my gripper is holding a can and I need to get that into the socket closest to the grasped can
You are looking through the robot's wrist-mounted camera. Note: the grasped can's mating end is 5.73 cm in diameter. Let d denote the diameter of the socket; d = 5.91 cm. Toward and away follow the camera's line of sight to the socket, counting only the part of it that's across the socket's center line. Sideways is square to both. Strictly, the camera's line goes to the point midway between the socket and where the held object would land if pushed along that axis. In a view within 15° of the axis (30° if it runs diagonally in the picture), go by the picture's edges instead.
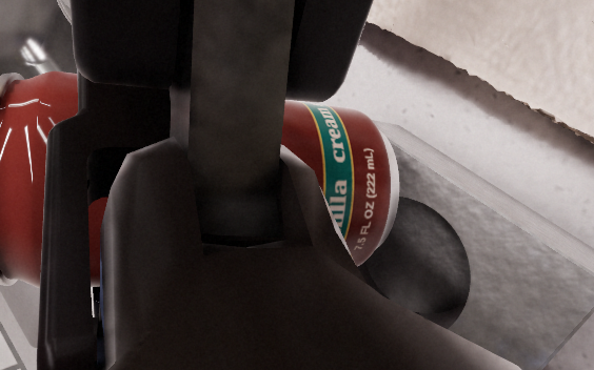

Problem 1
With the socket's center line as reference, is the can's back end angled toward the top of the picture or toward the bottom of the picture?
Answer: Up
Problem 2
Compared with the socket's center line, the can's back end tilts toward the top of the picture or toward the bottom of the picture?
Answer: Up
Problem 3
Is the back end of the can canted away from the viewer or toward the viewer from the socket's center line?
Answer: Away
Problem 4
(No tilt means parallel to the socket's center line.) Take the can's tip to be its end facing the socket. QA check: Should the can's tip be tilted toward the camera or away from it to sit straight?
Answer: The tip should be tilted 31.7° away from the camera.
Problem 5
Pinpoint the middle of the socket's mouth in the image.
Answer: (394, 269)
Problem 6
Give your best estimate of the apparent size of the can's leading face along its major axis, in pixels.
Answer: 128
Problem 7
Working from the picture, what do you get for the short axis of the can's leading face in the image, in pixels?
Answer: 65
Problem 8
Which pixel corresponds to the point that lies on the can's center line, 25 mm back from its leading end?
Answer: (301, 187)
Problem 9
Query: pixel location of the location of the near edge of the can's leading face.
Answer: (397, 155)
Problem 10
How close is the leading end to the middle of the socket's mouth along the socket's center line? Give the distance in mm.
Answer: 15.8 mm
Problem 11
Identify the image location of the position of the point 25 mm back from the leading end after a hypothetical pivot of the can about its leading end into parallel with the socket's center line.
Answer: (331, 194)
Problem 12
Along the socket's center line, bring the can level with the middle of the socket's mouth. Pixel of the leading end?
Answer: (380, 186)
